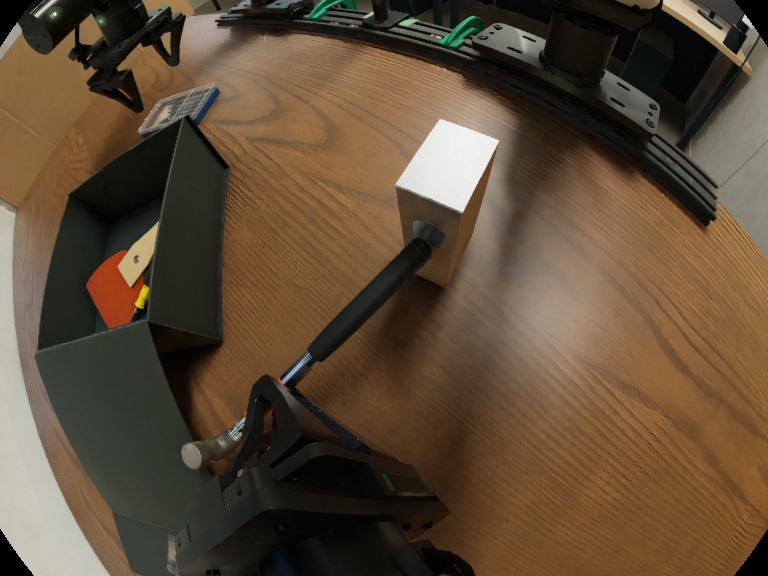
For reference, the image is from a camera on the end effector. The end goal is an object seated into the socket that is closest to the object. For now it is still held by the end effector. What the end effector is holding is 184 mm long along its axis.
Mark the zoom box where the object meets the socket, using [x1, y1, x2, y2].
[320, 170, 490, 340]
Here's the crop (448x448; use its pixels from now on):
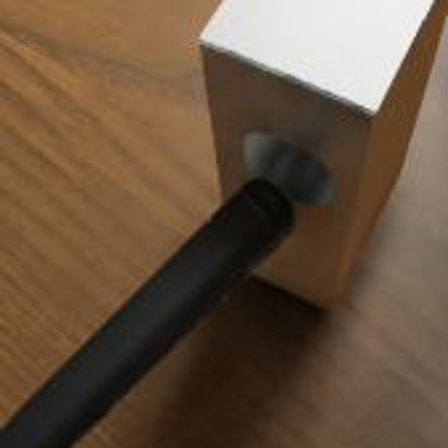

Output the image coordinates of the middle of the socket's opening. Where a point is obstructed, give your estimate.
(287, 171)

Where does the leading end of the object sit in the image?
(283, 194)

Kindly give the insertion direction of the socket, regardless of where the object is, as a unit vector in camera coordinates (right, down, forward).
[0.49, -0.85, 0.20]

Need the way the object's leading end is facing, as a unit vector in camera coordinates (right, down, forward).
[0.71, -0.70, -0.05]

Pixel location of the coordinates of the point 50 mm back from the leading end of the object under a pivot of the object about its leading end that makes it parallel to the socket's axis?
(153, 424)

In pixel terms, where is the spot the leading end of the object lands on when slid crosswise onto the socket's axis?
(282, 180)

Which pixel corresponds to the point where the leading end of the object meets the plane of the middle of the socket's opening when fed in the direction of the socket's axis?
(287, 185)

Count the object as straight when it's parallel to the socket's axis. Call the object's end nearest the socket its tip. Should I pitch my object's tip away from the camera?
Yes.

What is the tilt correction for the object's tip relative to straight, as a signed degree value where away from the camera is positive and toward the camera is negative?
+14°

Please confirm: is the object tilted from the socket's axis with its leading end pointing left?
no

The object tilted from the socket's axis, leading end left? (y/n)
no

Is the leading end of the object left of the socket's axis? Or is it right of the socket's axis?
right

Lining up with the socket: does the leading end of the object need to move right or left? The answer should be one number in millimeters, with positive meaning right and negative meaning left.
-1.4

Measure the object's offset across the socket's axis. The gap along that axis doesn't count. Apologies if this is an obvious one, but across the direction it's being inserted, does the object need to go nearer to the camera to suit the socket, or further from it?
nearer
